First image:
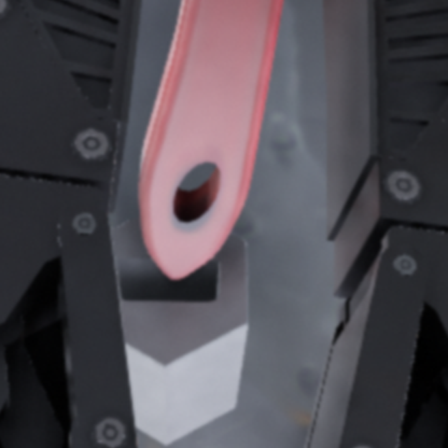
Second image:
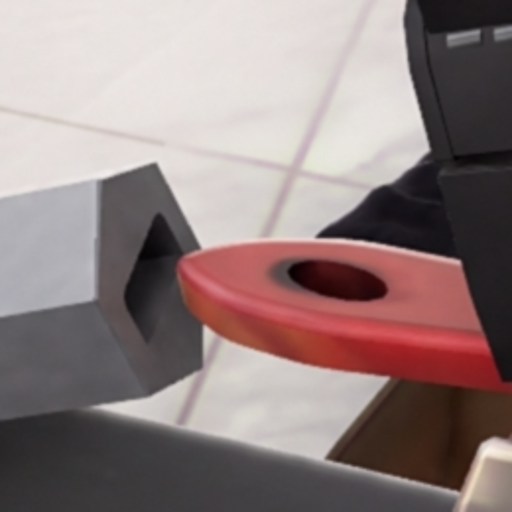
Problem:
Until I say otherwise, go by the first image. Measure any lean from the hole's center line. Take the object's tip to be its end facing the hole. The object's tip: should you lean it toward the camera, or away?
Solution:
away
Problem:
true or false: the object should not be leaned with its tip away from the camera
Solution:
false
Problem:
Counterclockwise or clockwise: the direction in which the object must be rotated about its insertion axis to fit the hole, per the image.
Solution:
counterclockwise
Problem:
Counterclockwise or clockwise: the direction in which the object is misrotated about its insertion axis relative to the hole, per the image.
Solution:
clockwise
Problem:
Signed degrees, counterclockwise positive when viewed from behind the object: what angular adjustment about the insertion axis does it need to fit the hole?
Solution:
+2
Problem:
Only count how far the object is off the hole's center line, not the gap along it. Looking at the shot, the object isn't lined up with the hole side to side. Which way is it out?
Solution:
Right
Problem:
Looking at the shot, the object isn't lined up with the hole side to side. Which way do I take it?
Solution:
Left
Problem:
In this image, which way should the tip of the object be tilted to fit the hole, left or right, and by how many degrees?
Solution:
Right, 8 degrees
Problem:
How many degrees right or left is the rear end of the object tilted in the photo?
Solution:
8° right.
